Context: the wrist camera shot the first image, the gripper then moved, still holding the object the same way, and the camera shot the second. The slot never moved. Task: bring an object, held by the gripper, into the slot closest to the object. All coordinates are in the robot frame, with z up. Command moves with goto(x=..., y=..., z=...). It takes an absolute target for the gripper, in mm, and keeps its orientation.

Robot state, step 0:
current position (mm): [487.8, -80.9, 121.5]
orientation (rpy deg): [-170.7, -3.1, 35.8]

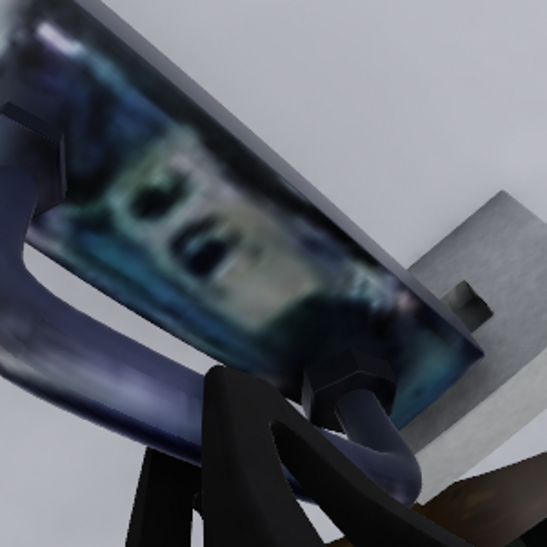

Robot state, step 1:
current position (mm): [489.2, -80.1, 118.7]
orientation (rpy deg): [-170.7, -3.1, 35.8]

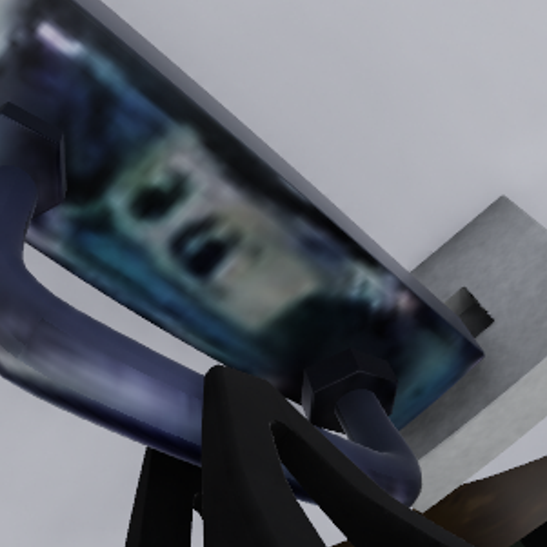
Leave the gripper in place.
goto(x=489.2, y=-80.1, z=118.7)
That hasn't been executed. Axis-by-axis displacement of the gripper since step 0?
[1.4, 0.8, -2.8]
